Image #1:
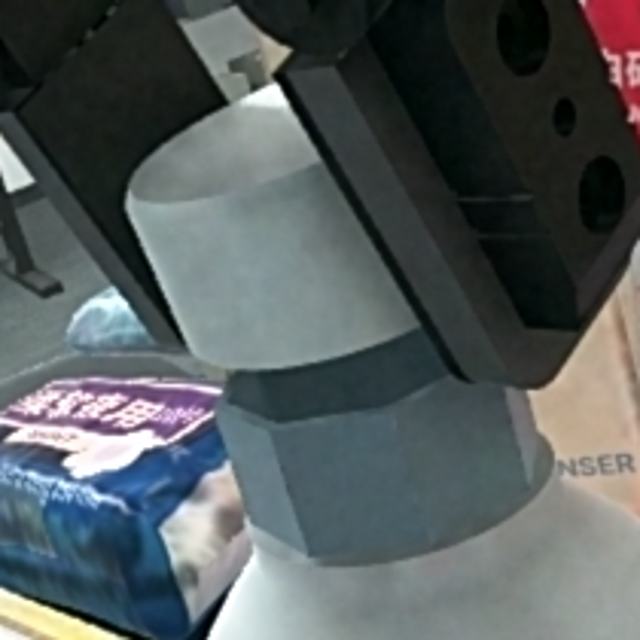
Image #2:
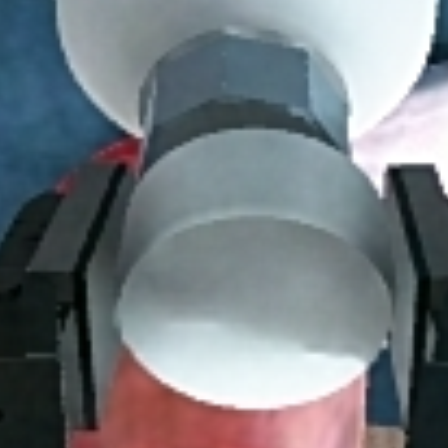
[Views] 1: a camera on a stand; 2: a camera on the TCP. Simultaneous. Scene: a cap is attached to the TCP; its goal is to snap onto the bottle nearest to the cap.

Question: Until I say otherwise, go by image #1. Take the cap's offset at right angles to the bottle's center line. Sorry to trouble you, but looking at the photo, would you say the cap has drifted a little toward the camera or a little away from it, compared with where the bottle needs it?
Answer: away
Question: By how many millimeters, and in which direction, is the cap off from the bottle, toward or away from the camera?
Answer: 4 mm away from the camera
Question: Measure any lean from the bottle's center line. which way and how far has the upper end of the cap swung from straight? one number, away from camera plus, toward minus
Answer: -5°
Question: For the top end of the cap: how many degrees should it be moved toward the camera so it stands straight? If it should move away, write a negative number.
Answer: -5°
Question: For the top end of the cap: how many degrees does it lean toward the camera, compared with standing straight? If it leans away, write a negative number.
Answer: +5°
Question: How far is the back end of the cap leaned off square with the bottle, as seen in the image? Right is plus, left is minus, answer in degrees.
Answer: -4°
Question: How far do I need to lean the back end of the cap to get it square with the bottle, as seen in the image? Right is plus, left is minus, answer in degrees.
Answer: 4°
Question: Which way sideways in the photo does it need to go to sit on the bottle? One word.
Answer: left
